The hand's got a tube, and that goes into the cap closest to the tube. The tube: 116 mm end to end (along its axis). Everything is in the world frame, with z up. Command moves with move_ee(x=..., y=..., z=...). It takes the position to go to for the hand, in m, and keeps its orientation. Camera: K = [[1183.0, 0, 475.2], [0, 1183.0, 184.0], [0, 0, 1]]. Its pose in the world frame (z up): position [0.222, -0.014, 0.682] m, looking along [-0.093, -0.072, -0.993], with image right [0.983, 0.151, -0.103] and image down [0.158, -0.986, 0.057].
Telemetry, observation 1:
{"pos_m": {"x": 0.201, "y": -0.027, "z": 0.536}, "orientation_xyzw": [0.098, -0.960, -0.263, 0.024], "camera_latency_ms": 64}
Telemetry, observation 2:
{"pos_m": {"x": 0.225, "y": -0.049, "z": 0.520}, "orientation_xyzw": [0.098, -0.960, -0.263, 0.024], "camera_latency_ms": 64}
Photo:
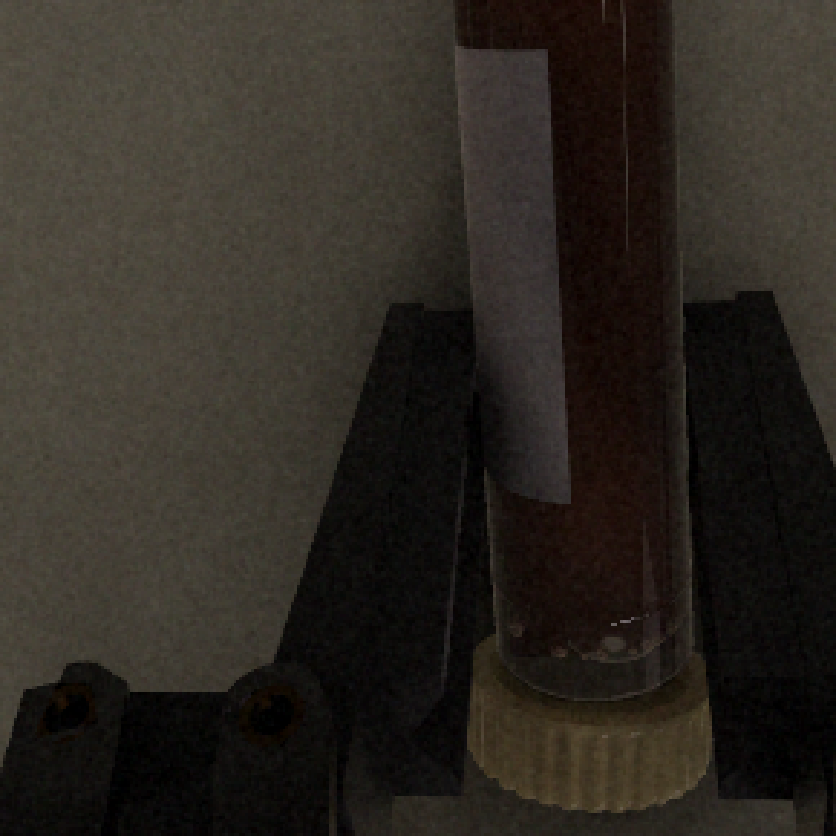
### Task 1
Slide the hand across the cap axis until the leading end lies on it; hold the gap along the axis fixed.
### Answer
move_ee(x=0.225, y=-0.049, z=0.520)
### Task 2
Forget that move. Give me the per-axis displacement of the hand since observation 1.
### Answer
{"x": 0.024, "y": -0.022, "z": -0.016}
